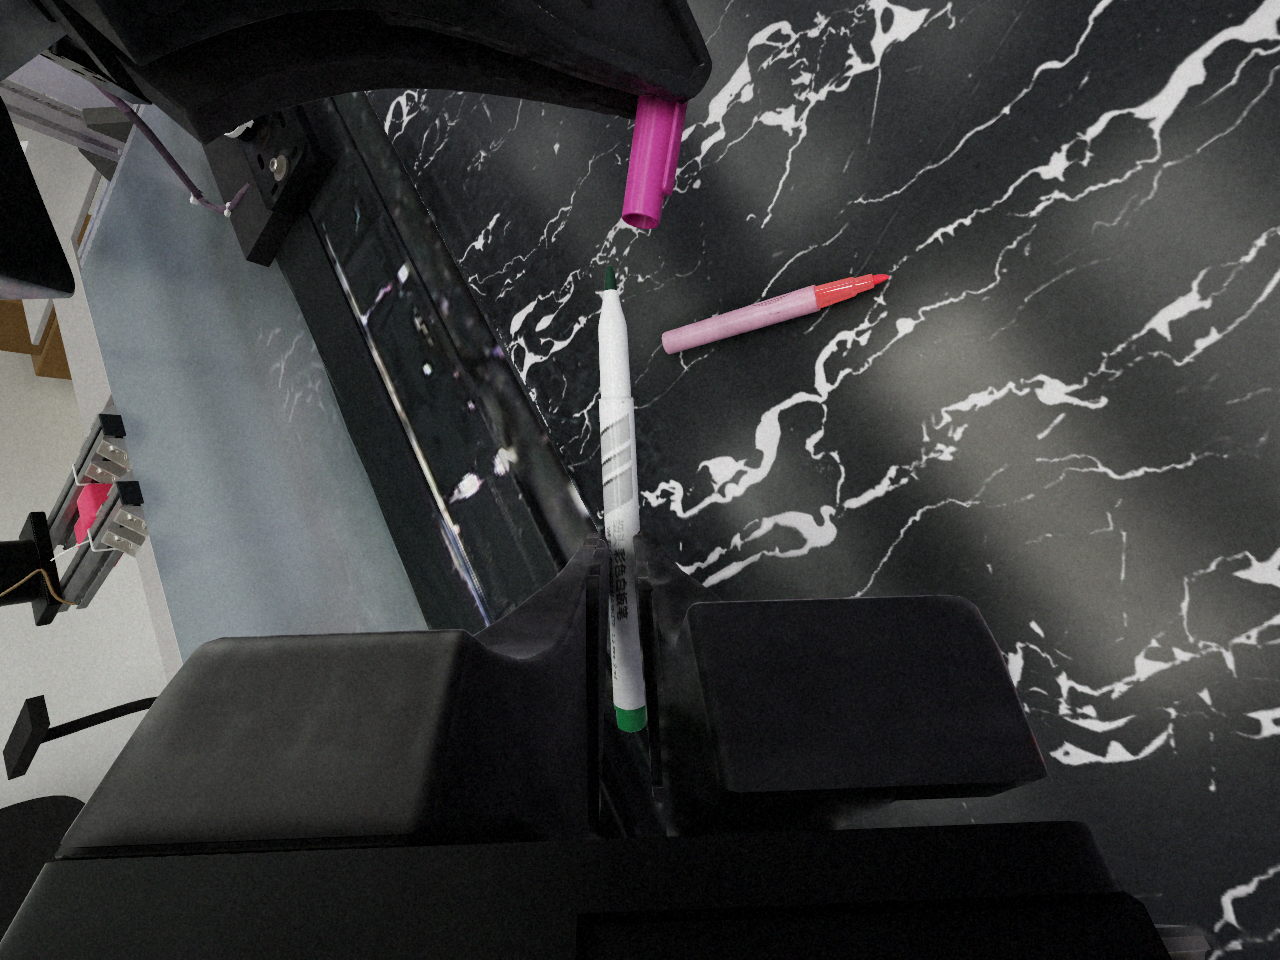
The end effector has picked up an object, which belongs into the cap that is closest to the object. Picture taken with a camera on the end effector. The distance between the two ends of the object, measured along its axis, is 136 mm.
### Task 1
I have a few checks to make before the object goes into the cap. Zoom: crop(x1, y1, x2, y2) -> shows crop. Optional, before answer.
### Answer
crop(510, 120, 760, 370)
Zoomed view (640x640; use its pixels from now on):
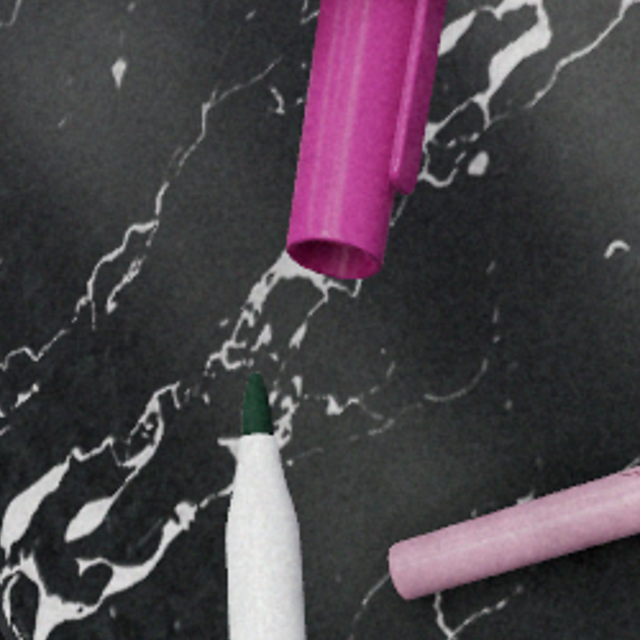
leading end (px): [255, 372]
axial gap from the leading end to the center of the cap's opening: 15 mm
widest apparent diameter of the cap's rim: 84 px
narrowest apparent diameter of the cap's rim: 32 px
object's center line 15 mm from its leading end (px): [262, 516]
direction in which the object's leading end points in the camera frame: [-0.04, -0.99, -0.13]

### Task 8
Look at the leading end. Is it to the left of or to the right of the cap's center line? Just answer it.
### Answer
left
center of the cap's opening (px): [333, 259]
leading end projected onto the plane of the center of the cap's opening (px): [276, 228]

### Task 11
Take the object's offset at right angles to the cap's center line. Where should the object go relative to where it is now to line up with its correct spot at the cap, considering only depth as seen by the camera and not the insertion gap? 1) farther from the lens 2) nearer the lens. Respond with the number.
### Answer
1
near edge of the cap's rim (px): [337, 243]
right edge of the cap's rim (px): [375, 267]
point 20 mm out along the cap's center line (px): [305, 444]

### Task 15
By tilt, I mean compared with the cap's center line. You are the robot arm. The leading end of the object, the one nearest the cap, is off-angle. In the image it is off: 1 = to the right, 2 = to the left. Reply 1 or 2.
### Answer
2
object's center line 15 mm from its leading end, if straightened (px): [233, 514]
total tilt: 12°
